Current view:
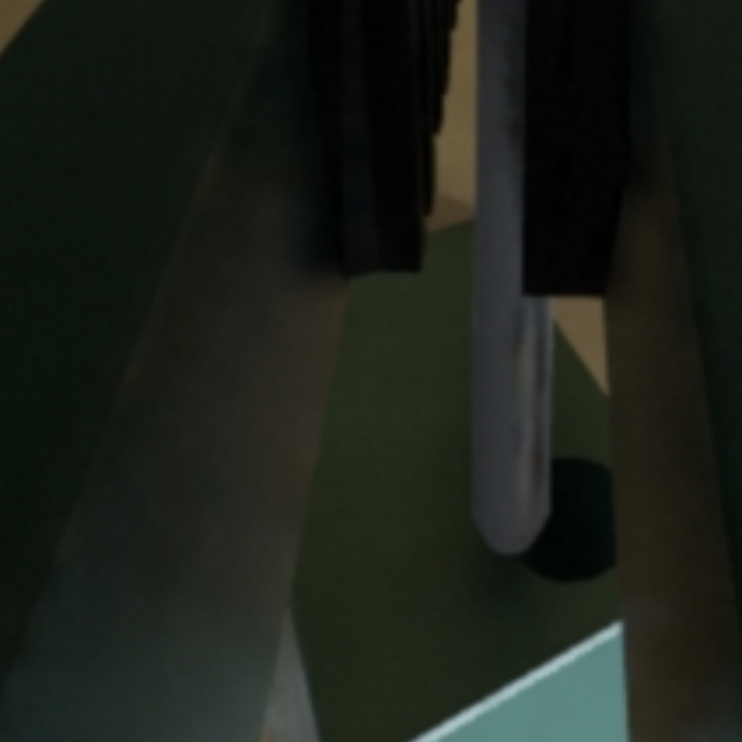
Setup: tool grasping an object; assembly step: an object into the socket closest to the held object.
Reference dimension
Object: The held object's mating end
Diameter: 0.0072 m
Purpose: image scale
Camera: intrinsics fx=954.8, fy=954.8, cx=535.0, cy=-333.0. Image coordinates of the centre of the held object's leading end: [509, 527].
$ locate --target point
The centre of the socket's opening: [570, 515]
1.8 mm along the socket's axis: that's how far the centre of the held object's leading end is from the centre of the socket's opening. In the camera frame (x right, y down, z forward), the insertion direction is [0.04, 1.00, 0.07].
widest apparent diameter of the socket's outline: 133 px
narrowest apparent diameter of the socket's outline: 125 px
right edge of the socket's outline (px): [636, 510]
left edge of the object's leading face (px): [474, 528]
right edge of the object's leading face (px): [544, 526]
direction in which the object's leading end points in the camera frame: [-0.01, 1.00, 0.07]
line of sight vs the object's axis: 43.8°
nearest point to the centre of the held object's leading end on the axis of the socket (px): [569, 498]
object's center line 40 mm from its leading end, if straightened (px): [489, 113]
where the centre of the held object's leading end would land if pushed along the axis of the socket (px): [510, 545]
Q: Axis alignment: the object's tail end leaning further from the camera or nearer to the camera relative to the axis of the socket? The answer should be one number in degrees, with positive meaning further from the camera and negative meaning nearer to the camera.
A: -0.4
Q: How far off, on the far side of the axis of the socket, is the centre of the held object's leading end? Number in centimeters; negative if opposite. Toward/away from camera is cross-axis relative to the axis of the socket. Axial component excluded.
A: -0.2
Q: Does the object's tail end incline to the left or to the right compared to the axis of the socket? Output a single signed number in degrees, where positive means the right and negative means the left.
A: 3.2
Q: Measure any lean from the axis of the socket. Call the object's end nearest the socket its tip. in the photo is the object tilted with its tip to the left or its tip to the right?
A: left
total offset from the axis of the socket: 0.6 cm
